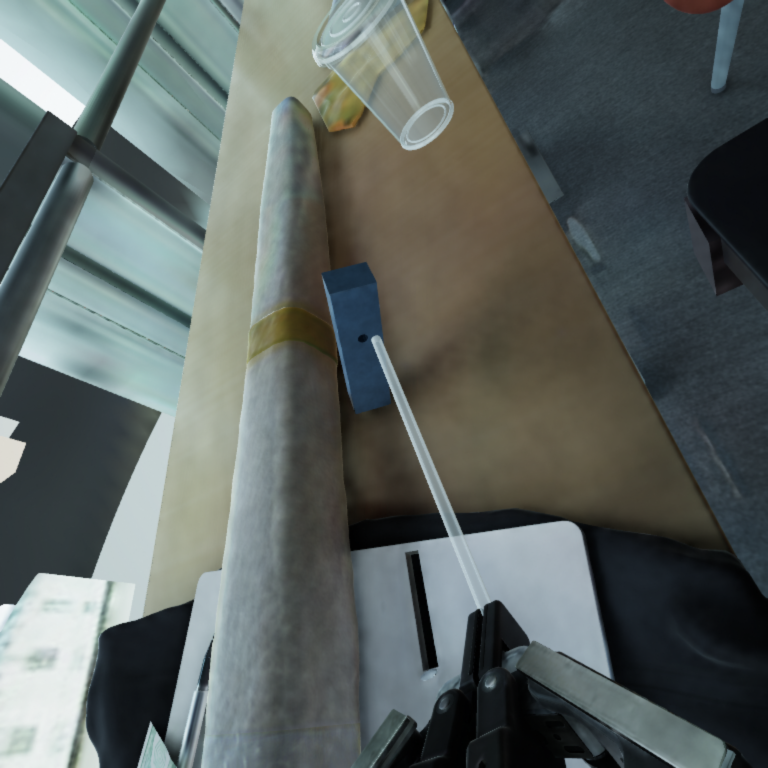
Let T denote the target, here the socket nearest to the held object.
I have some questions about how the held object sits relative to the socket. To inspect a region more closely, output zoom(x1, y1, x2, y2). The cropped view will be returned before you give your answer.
zoom(330, 280, 430, 380)
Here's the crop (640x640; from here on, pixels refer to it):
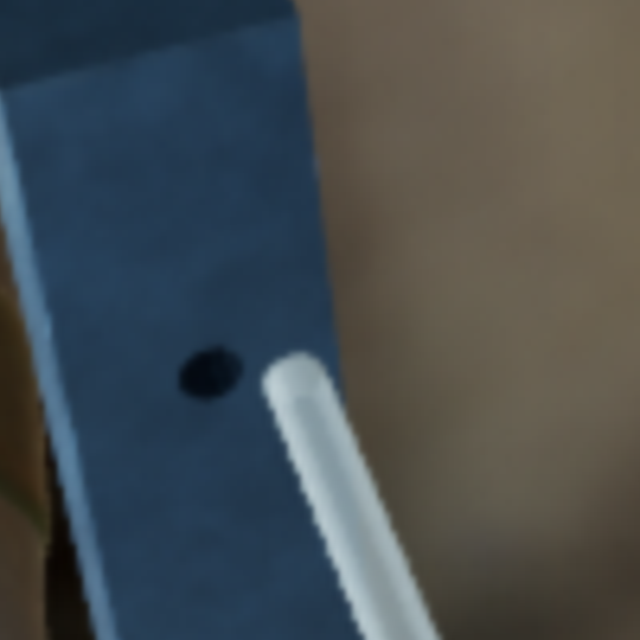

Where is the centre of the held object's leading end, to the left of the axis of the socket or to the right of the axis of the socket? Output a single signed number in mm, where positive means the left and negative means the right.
-7.4

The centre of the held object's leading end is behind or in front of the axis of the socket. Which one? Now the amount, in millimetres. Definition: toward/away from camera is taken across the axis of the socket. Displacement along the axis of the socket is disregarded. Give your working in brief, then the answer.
Leading end at (294,377), socket at (210,374)
Gap along the axis ≈ 9.0 mm
Pushed straight in, it lands at (268,319)
Its miss has a component of 27.3 px toward the viewer
Scale that way ≈ 7.5 px/mm
Offset = 27.3 / 7.5 = 3.6 mm
=> 3.6 mm in front

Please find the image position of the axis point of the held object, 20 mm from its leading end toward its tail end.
(352,519)

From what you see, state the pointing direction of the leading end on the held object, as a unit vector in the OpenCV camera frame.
[-0.28, -0.71, 0.65]

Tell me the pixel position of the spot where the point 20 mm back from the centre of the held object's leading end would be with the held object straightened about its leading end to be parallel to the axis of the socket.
(355,516)
